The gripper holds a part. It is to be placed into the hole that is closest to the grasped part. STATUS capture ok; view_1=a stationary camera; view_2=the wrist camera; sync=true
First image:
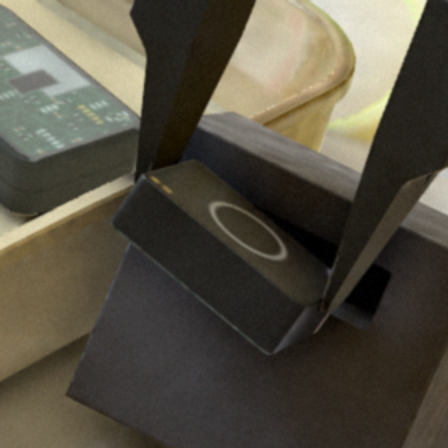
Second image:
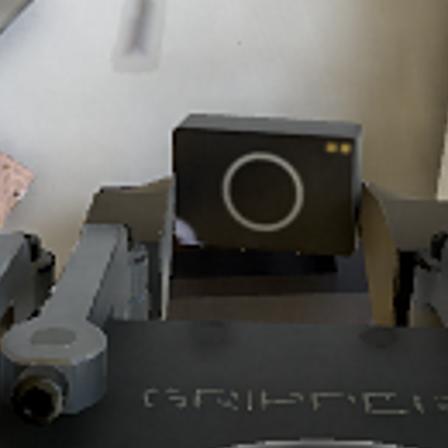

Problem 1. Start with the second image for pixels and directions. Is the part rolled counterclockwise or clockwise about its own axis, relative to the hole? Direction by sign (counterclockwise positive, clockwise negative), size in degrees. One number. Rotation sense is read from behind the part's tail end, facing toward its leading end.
-13

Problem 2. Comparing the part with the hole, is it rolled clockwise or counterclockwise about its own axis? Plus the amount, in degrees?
Clockwise, 13°

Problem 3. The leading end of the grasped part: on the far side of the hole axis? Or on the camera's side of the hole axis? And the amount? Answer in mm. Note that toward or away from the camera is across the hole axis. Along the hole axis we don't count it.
Camera's side, 0.5 mm

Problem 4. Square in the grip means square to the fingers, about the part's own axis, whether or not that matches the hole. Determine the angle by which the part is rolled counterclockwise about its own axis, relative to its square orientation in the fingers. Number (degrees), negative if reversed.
-13

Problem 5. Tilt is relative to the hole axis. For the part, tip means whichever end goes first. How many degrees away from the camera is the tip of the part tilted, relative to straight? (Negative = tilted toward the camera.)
-4°

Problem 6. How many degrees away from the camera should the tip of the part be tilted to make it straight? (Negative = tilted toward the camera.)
4°

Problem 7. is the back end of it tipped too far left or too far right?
right

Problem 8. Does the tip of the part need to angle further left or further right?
Further right

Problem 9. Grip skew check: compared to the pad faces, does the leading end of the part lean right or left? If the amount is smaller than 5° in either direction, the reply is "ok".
ok

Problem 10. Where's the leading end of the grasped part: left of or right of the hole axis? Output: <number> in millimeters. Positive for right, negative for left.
+4.9
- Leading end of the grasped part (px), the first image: [256, 245]
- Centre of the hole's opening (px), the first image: [288, 257]
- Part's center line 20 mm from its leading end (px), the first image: [213, 262]
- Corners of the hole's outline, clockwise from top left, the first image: [210, 183], [392, 272], [366, 332], [185, 242]
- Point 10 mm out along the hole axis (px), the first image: [270, 262]
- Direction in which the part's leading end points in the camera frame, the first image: [0.28, -0.17, 0.94]
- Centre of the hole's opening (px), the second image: [243, 262]
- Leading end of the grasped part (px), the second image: [267, 241]
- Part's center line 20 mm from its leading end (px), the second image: [268, 144]
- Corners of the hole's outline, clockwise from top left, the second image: [153, 252], [332, 247], [338, 273], [149, 279]
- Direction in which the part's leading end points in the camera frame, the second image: [0.00, 0.98, 0.20]
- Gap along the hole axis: 4.8 mm
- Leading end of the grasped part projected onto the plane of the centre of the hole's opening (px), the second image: [268, 263]
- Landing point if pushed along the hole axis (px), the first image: [265, 242]

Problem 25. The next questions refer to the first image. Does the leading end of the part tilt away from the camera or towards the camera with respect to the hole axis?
Towards

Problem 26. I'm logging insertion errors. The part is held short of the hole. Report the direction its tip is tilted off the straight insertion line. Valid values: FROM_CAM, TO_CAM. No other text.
TO_CAM

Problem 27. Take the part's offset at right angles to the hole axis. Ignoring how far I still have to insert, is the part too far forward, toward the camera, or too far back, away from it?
It's too far back.

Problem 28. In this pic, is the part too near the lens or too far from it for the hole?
Too far
